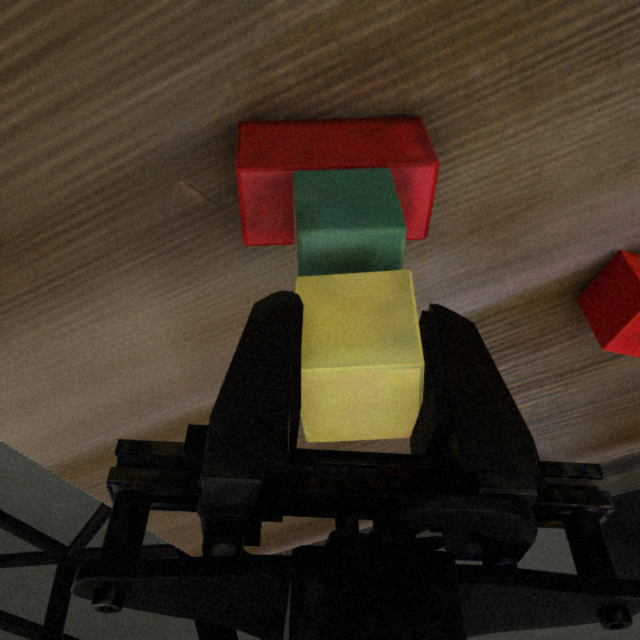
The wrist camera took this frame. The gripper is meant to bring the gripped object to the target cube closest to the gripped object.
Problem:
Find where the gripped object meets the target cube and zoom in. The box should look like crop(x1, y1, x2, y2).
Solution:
crop(210, 190, 490, 470)
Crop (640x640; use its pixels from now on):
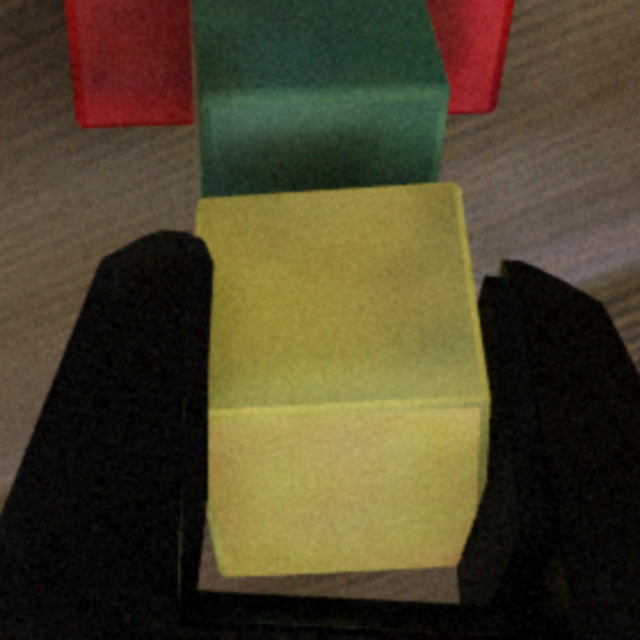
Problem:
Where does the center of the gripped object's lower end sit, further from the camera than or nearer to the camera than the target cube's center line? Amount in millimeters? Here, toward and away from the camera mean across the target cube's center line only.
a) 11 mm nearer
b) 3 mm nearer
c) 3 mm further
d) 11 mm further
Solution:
c
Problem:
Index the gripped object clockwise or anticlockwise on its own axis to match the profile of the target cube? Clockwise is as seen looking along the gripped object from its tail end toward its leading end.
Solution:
clockwise
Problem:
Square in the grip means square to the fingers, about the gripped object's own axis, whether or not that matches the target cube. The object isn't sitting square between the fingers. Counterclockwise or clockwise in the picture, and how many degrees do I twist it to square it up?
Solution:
Clockwise, 10°
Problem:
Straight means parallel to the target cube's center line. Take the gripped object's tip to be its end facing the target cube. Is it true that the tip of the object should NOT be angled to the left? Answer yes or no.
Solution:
no
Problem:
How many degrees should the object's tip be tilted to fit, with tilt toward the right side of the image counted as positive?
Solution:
-5°
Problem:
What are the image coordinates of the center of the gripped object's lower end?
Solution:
(333, 278)
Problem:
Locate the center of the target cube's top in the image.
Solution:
(321, 190)
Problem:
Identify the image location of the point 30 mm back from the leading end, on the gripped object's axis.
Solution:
(343, 491)
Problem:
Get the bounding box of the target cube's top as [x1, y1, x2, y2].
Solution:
[197, 86, 454, 282]
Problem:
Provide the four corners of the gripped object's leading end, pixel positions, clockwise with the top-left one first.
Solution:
(195, 195), (459, 178), (456, 352), (224, 365)
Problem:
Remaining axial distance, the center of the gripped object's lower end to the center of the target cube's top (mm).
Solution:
12 mm
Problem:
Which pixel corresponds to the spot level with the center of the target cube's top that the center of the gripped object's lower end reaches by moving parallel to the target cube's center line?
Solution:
(322, 211)
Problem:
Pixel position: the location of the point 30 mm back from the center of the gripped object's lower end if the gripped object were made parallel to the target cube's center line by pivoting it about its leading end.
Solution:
(367, 486)
